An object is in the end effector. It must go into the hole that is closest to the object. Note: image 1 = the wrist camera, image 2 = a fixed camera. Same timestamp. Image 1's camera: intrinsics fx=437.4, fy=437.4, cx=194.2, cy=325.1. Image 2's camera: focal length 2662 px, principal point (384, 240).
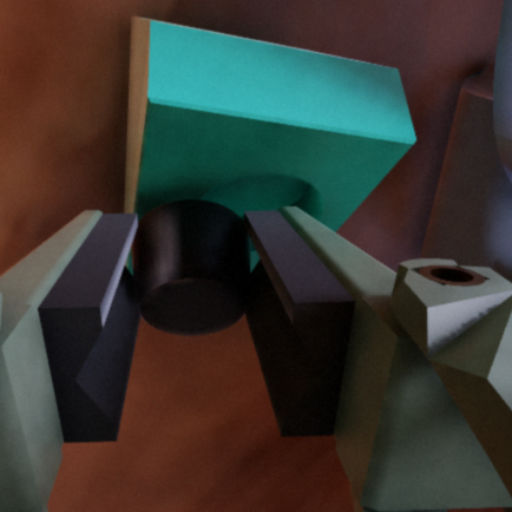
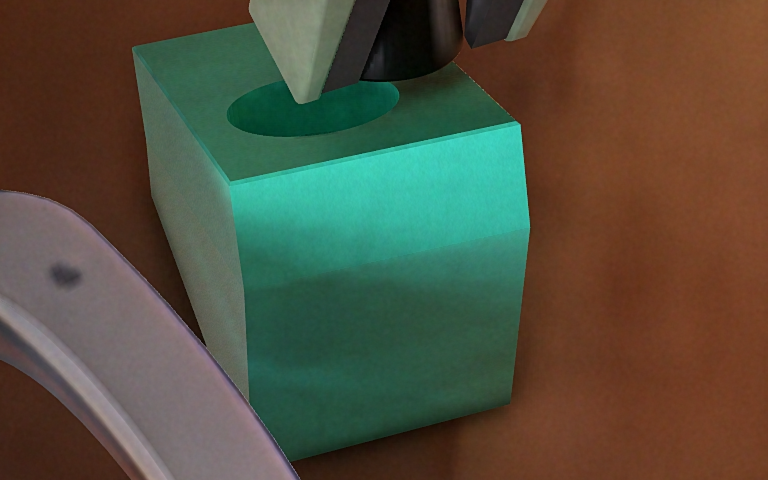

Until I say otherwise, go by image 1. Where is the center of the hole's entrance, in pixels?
(256, 217)
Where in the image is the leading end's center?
(190, 243)
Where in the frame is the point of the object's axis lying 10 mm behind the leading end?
(191, 275)
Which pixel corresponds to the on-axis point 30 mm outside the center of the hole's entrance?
(265, 329)
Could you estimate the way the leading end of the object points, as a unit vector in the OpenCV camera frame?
[-0.03, -0.85, 0.52]
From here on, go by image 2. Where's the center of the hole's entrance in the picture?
(312, 104)
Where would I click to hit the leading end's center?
(386, 45)
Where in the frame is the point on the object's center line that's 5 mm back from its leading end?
(385, 21)
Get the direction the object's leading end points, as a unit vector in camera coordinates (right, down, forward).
[0.04, 0.84, 0.53]
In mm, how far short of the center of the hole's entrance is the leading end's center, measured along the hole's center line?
7 mm
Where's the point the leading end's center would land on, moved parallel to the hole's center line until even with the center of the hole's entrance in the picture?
(390, 81)
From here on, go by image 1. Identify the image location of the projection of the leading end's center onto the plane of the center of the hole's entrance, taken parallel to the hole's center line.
(190, 218)
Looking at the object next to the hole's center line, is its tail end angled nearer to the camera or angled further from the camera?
nearer
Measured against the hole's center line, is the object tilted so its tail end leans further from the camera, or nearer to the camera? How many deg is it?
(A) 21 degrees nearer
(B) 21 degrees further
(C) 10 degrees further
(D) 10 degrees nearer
D
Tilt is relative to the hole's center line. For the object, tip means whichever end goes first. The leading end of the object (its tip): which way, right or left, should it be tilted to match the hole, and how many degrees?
Right, 2°
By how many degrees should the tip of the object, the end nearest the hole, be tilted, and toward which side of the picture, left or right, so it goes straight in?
2° to the right
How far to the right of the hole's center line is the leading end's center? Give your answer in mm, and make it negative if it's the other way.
-16
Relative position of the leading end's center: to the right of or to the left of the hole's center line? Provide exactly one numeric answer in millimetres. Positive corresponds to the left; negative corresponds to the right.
16
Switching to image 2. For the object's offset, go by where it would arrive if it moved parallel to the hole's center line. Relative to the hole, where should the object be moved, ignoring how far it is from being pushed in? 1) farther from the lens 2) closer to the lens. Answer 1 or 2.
2
